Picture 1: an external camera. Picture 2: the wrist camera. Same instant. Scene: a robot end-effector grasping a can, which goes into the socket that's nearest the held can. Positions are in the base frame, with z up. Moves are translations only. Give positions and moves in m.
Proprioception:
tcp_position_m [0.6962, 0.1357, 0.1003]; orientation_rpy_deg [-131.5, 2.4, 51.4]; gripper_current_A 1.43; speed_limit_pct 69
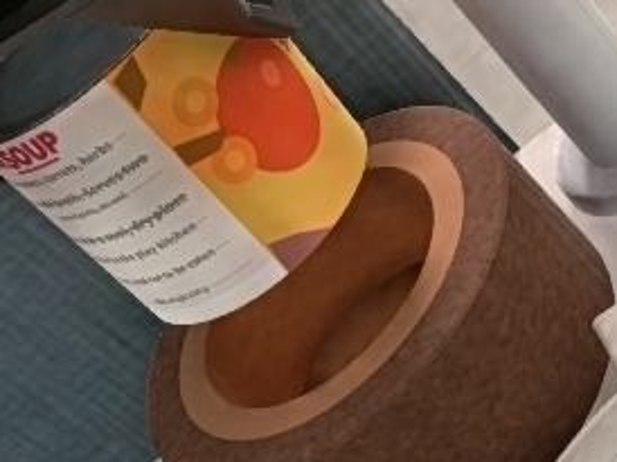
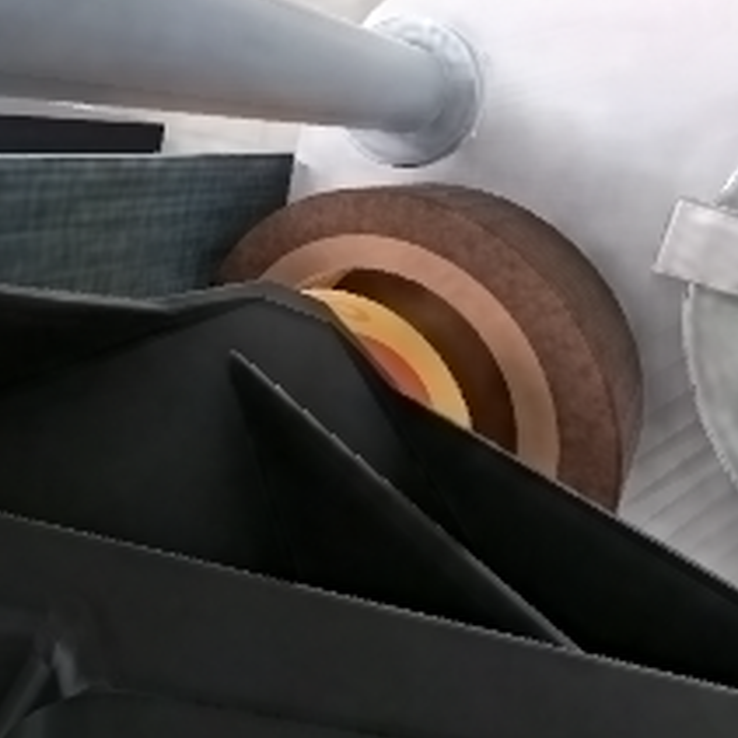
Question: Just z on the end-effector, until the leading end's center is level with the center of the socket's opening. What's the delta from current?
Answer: [0.0000, 0.0000, -0.0237]
